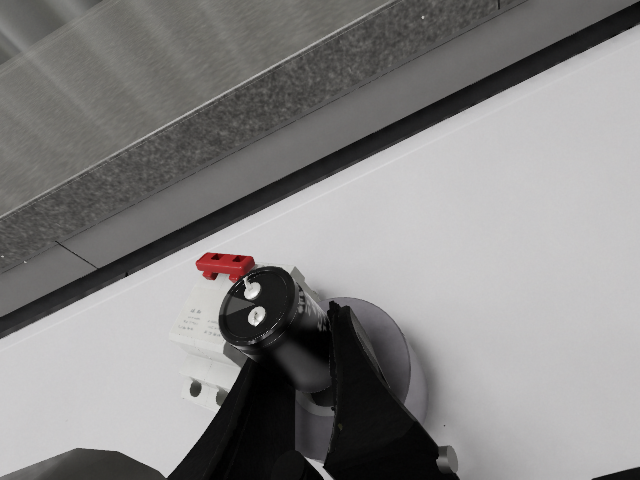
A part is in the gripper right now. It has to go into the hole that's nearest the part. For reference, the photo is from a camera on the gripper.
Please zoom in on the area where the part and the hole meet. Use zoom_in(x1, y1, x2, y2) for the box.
zoom_in(220, 260, 420, 460)
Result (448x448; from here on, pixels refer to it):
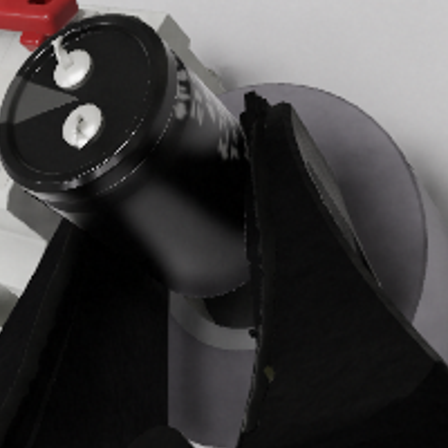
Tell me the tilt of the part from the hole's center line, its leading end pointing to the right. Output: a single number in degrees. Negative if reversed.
2.3
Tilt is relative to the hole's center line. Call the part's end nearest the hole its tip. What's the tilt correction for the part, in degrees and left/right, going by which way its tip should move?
2.3° left
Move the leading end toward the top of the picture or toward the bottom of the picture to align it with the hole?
up
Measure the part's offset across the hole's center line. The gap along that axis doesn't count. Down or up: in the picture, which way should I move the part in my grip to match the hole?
up
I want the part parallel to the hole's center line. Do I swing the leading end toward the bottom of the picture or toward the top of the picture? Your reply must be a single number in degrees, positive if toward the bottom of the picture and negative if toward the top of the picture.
-2.4
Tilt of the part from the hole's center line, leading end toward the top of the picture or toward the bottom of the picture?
down
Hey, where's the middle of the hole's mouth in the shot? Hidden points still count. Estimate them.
(246, 243)
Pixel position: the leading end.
(215, 217)
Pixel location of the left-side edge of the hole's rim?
(173, 254)
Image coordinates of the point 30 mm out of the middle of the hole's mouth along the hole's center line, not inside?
(177, 183)
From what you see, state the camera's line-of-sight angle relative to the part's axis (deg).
34.9
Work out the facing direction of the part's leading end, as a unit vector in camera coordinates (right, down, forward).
[0.43, 0.59, 0.68]
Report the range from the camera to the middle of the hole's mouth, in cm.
17.4 cm
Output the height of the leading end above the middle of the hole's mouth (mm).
18.2
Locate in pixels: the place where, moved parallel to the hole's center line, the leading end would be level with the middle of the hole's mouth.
(254, 251)
